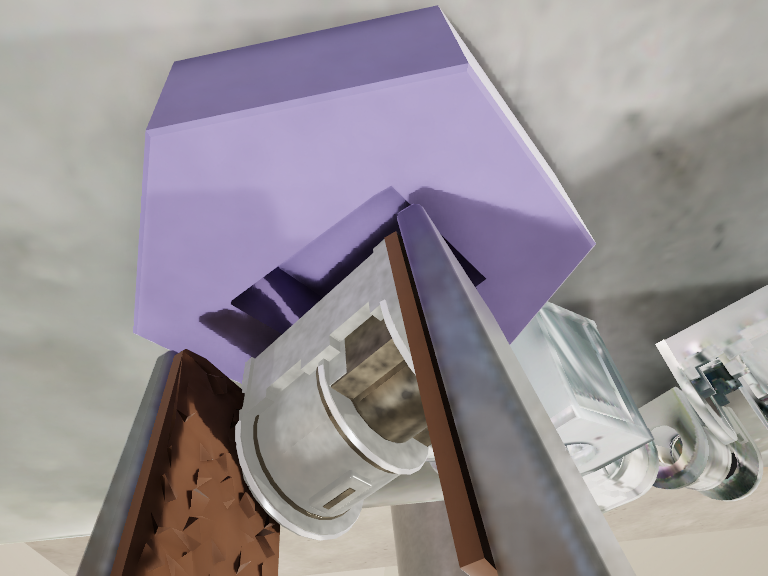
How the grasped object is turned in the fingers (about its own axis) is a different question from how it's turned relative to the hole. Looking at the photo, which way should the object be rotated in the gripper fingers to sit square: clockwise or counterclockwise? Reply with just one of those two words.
clockwise
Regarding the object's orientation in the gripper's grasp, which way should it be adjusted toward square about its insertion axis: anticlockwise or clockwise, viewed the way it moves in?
Clockwise
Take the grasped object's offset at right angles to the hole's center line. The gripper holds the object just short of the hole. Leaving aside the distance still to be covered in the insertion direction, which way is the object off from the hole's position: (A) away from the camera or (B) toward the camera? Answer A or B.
A
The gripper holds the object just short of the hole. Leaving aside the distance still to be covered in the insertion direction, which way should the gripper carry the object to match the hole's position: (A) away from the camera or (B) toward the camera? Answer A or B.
B
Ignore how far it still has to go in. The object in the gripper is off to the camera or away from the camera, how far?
Away from the camera, 8 mm.
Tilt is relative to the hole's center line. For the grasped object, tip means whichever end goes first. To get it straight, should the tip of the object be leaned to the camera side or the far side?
Lean it 11° to the camera side.
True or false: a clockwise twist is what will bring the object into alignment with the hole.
True
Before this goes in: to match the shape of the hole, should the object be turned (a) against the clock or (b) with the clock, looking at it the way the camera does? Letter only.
b
